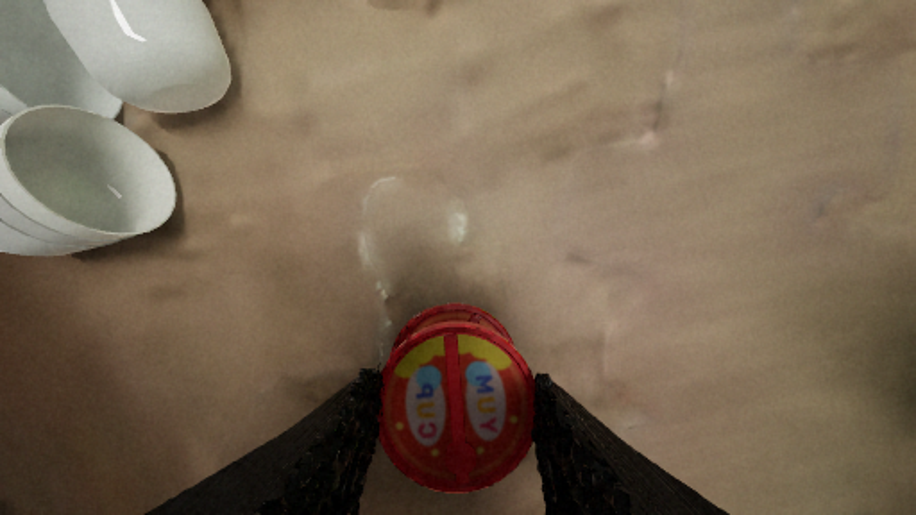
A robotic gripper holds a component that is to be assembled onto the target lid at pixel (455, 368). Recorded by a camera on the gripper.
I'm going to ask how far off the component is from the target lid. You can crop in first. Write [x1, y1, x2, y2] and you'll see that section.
[370, 255, 630, 515]
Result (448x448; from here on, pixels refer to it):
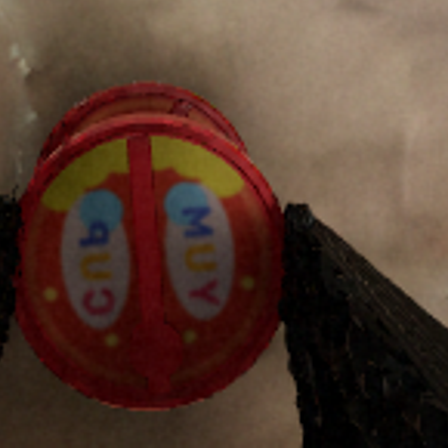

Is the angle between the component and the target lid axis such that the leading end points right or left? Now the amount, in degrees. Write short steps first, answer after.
Leading end at [148, 249]
10 mm back along its center line: [148, 274]
If it were straight, that would be at [148, 275]
The difference has a component of 0.3 px left
At about 6.04 px/mm, that's 0.3 / 6.04 = 0.0 mm
Its back end leans asin(0.0 / 10) = 0° that way
So: 0 deg

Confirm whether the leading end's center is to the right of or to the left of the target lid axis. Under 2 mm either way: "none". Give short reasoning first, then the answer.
Leading end at [148, 249], target lid at [146, 194]
Gap along the axis ≈ 23.0 mm
Pushed straight on, it lands at [149, 205]
Its miss has a component of 2.8 px right
Scale that way ≈ 4.41 px/mm
Offset = 2.8 / 4.41 = 0.6 mm
So: none
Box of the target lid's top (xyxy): [36, 83, 256, 305]
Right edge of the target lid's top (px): [257, 195]
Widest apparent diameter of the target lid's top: 223 px
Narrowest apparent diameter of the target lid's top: 218 px
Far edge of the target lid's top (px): [145, 306]
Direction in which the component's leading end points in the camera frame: [0.00, 0.04, 1.00]
